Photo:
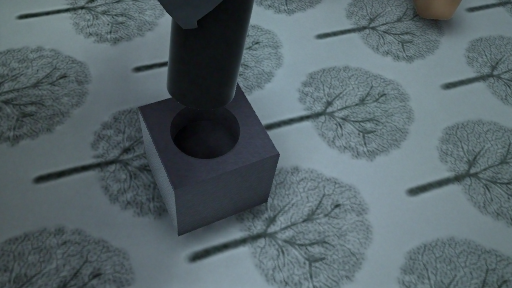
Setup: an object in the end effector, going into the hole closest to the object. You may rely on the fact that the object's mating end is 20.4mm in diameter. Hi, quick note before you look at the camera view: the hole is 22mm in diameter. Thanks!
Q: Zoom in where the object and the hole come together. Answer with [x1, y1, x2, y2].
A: [80, 0, 290, 210]
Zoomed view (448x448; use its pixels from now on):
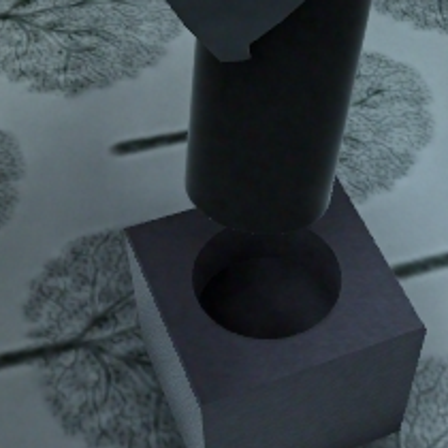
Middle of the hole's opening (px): (267, 276)
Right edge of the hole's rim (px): (341, 277)
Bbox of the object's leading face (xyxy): [184, 142, 330, 235]
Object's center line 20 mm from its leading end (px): (276, 62)
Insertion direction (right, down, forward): [-0.10, 0.56, 0.82]
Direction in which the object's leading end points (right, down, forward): [-0.20, 0.70, 0.69]
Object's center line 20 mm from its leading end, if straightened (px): (258, 80)
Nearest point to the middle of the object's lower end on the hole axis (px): (268, 218)
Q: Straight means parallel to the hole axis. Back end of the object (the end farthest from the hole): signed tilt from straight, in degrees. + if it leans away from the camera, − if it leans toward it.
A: 11°
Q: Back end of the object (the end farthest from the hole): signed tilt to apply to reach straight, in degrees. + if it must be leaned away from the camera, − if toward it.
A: -11°
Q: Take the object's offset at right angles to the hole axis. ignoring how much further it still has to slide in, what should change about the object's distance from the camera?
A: make it closer
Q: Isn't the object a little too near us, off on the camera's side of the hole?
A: No
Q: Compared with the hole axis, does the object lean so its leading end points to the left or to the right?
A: Left
